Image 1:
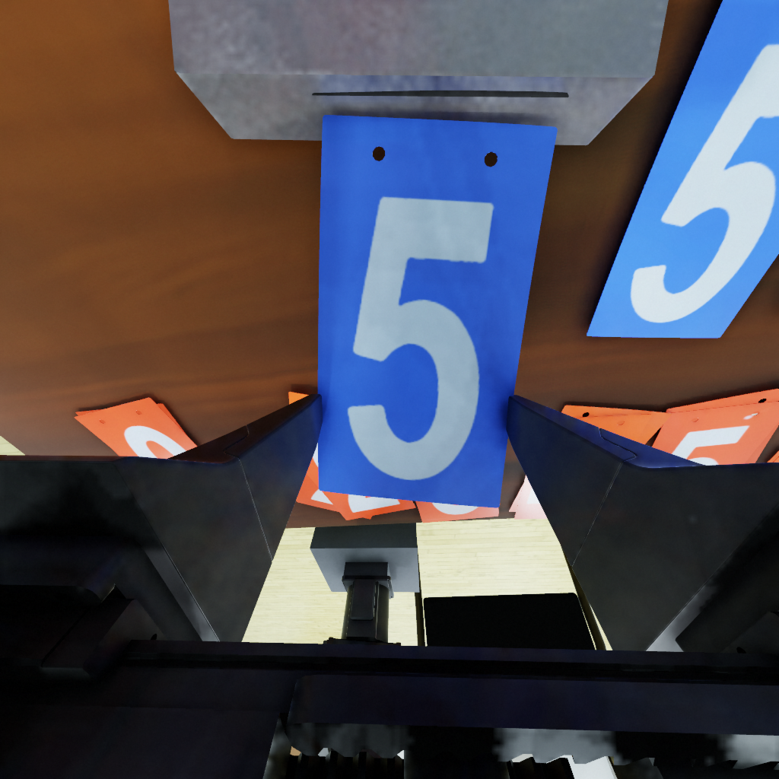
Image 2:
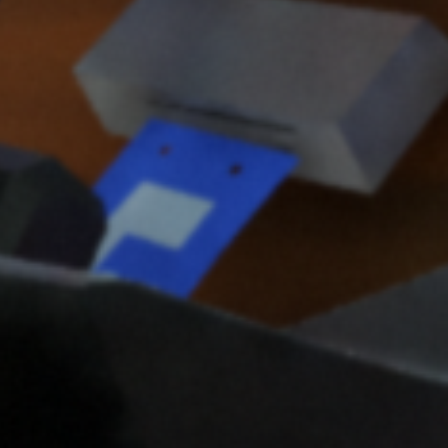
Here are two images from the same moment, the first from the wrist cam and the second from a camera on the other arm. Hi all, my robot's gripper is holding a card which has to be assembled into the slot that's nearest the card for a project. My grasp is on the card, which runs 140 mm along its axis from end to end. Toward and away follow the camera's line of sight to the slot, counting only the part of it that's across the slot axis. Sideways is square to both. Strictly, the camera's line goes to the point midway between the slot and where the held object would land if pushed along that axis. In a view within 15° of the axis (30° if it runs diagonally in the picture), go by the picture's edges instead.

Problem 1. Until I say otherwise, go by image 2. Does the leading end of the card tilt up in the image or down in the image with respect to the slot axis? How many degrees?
down, 0.4 degrees
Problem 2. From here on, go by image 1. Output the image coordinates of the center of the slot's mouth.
[438, 93]
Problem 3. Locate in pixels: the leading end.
[438, 117]
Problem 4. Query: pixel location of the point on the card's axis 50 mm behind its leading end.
[425, 276]
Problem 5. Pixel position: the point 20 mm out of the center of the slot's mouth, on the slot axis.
[433, 166]
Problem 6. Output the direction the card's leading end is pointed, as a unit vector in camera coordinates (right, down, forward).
[0.06, -0.98, -0.18]
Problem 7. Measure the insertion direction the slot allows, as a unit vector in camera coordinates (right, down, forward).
[0.04, -0.98, -0.18]
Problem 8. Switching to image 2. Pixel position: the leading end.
[221, 134]
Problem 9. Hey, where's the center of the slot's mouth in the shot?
[216, 114]
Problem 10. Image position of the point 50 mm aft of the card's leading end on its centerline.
[127, 252]
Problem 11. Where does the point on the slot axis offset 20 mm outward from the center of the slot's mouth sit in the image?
[179, 160]
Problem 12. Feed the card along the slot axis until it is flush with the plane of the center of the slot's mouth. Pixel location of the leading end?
[225, 129]
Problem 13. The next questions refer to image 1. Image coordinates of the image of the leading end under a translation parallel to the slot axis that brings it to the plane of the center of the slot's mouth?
[438, 109]
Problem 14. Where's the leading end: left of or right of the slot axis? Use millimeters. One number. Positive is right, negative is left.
+0.4
